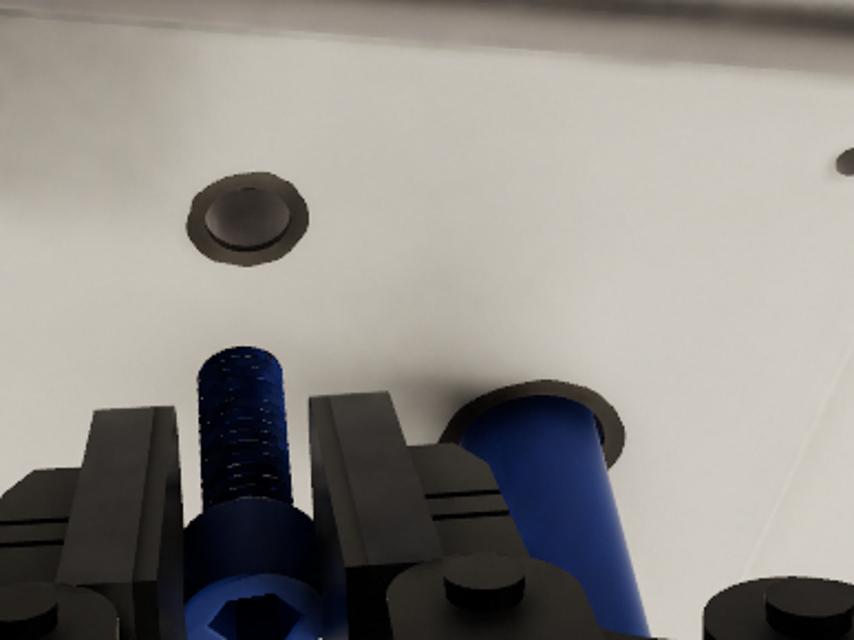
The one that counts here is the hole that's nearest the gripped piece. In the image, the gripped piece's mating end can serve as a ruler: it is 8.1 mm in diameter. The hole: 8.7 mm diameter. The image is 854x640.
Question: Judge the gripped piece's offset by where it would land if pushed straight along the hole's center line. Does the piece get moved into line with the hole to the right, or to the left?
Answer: right
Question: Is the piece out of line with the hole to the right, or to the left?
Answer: left
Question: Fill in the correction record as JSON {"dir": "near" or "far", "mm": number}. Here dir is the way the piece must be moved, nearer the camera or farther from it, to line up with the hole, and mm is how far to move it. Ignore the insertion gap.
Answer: {"dir": "near", "mm": 1.6}
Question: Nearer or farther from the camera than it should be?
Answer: farther
